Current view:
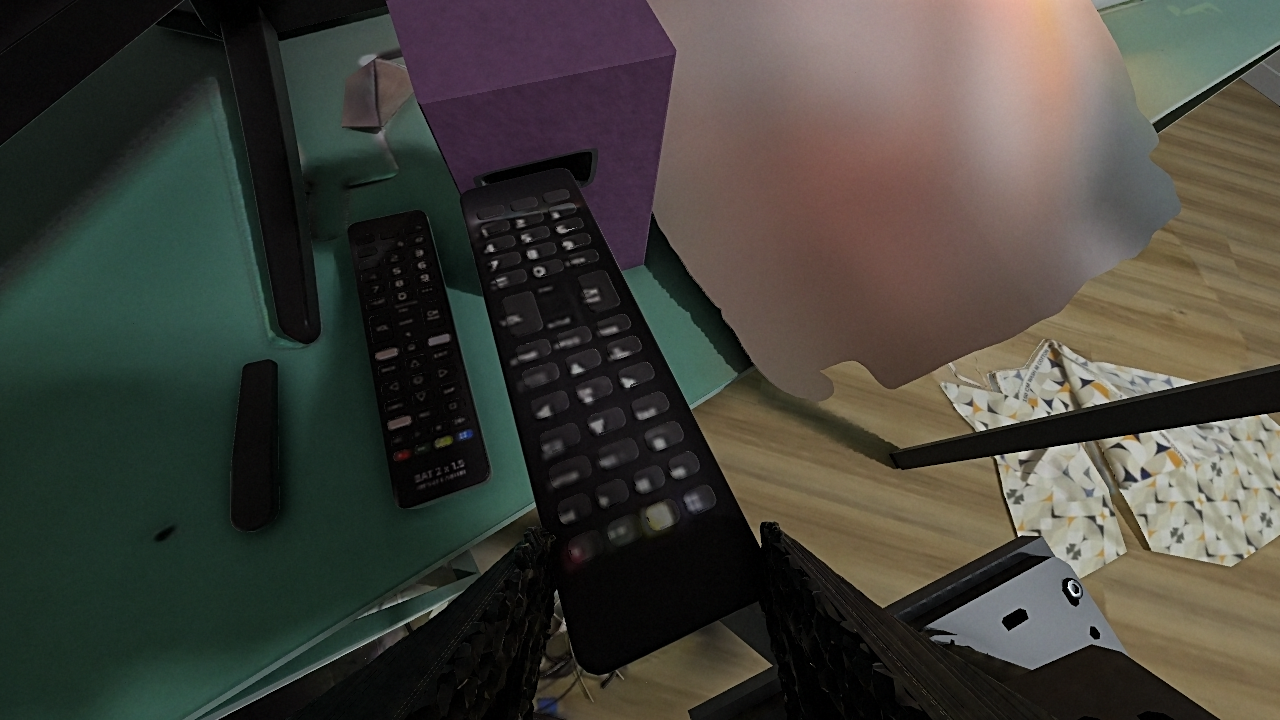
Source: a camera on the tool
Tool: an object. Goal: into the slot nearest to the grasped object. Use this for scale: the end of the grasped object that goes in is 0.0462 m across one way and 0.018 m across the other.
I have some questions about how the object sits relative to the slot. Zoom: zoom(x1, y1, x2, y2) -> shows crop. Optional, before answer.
zoom(250, 90, 760, 600)
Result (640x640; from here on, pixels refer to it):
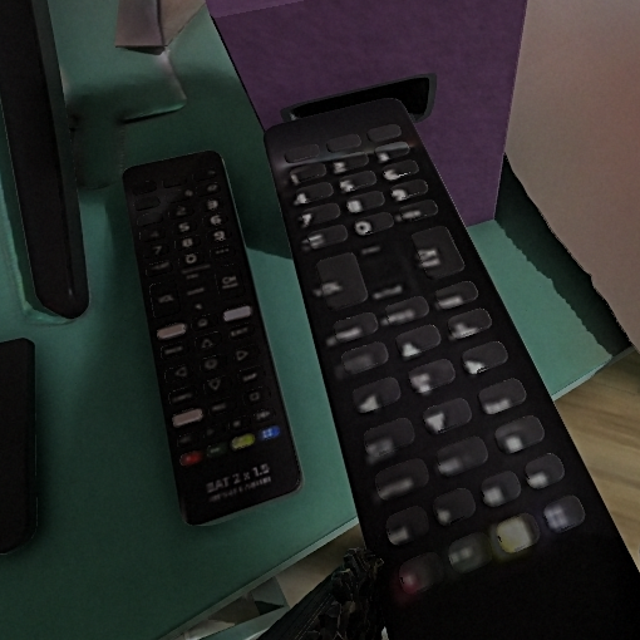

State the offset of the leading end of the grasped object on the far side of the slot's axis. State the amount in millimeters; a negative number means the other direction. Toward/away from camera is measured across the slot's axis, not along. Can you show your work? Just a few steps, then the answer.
Leading end at [337, 130], slot at [364, 113]
Gap along the axis ≈ 3.8 mm
Pushed straight in, it lands at [334, 121]
Its miss has a component of 1.3 px towards the camera
Scale that way ≈ 2.26 px/mm
Offset = 1.3 / 2.26 = 0.6 mm
So: -0.6

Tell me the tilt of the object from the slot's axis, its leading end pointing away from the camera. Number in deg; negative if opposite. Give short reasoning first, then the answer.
If it were straight, the object would be seen about 47° from end-on
It's seen about 35° from end-on
Its rear end leans 47 - 35 = 12° towards the camera, so its leading end points away from the camera
So: 12

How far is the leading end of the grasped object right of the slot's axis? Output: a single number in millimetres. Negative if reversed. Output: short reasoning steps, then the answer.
Leading end at [337, 130], slot at [364, 113]
Gap along the axis ≈ 3.8 mm
Pushed straight in, it lands at [334, 121]
Its miss has a component of 31.8 px left
Scale that way ≈ 2.96 px/mm
Offset = 31.8 / 2.96 = 10.7 mm
So: -10.7

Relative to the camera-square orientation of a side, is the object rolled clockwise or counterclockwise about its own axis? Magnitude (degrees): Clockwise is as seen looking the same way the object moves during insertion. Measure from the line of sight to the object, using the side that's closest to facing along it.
3 degrees clockwise

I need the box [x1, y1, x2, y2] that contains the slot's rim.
[291, 78, 429, 144]

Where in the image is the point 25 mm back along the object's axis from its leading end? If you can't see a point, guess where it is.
[354, 177]

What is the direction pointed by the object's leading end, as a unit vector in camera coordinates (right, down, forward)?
[-0.37, -0.79, 0.49]
